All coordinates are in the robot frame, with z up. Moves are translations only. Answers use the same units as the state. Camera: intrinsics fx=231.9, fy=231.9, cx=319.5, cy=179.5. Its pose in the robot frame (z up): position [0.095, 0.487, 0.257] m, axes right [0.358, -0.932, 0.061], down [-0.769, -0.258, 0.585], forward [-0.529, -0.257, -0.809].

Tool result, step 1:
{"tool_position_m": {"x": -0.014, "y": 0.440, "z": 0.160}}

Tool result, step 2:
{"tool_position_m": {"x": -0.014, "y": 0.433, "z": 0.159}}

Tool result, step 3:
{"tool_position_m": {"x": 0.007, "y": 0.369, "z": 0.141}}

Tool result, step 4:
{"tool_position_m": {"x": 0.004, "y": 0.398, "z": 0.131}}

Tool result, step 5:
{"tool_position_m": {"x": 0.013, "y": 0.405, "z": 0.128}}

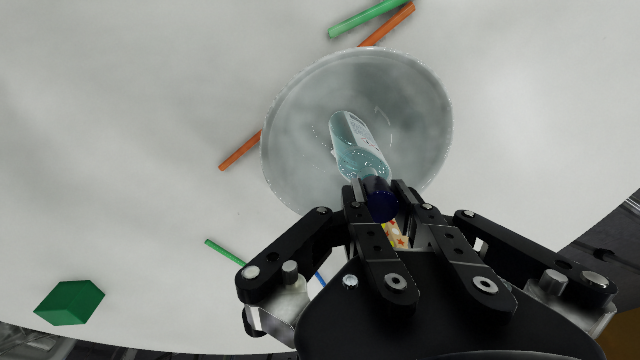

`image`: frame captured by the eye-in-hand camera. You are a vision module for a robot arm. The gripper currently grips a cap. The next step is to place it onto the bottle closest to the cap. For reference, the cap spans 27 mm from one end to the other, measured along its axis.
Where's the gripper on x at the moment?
0.013

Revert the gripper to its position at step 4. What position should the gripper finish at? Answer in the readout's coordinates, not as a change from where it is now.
{"x": 0.004, "y": 0.398, "z": 0.131}

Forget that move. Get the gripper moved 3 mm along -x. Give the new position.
{"x": 0.010, "y": 0.405, "z": 0.128}

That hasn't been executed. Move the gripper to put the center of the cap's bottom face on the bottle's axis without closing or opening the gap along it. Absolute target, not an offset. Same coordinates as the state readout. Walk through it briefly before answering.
Now at {"x": 0.013, "y": 0.405, "z": 0.128}
Move by {"x": 0.003, "y": 0.003, "z": 0.000}
x: 0.013 + 0.003 = 0.016
y: 0.405 + 0.003 = 0.408
z: 0.128 + 0.000 = 0.128
Final answer: {"x": 0.016, "y": 0.408, "z": 0.128}
